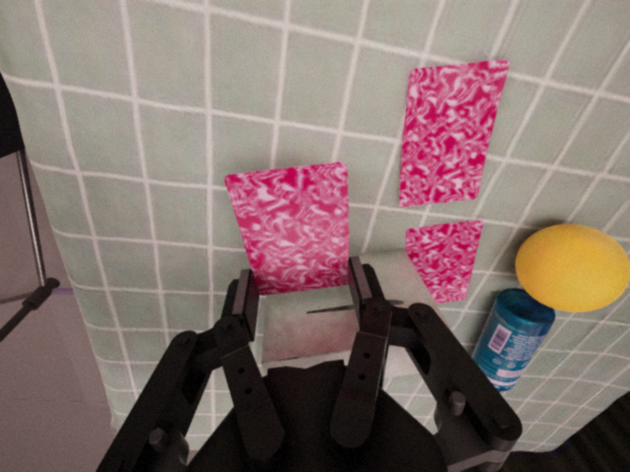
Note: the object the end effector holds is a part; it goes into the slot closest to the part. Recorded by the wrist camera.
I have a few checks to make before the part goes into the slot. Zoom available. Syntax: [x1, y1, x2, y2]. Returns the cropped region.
[140, 50, 430, 340]
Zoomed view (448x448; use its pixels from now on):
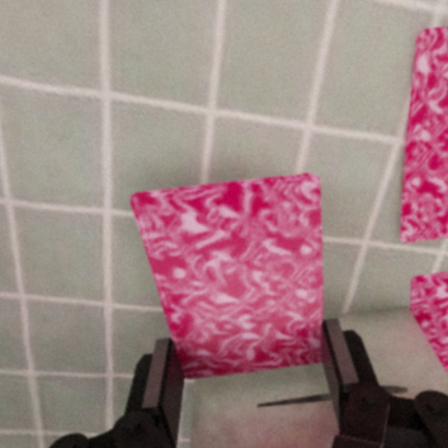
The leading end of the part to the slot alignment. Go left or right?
right
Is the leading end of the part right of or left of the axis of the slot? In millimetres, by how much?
30.9 mm left
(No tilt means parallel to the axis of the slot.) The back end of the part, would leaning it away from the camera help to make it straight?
Yes
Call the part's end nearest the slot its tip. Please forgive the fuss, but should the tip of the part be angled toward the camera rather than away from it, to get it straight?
Yes
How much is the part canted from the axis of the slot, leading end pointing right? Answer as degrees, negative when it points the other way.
-1
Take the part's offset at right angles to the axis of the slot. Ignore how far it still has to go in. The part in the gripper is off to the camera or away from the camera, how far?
Away from the camera, 5.7 mm.
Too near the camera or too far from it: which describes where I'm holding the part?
Too far from it.
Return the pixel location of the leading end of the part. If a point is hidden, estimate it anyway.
(254, 371)
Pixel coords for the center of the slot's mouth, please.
(331, 395)
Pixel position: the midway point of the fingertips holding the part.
(250, 350)
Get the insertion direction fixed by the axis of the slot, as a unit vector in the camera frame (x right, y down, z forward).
[0.09, 0.83, 0.55]
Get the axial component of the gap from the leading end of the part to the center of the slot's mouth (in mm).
11.7
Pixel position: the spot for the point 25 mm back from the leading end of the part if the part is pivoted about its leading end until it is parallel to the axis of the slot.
(246, 324)
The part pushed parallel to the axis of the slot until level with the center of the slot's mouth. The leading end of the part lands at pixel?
(257, 391)
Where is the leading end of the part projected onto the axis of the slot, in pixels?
(331, 374)
